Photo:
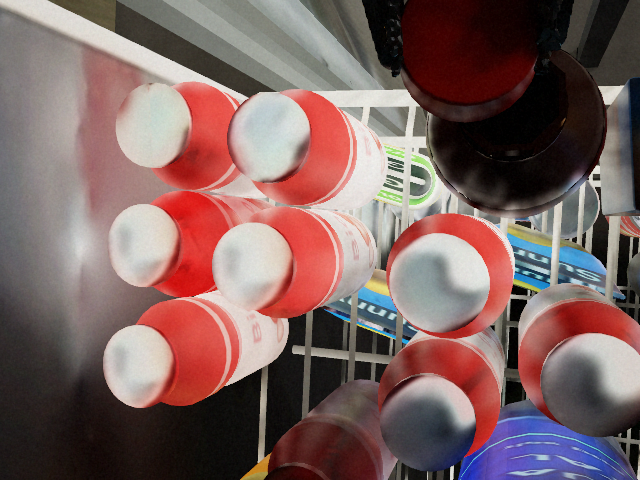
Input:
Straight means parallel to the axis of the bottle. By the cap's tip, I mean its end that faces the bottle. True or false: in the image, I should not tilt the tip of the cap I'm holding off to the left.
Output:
True
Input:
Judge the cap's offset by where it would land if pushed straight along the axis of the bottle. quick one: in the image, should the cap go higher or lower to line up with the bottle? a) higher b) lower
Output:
b
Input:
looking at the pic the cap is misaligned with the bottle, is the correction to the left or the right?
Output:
to the right
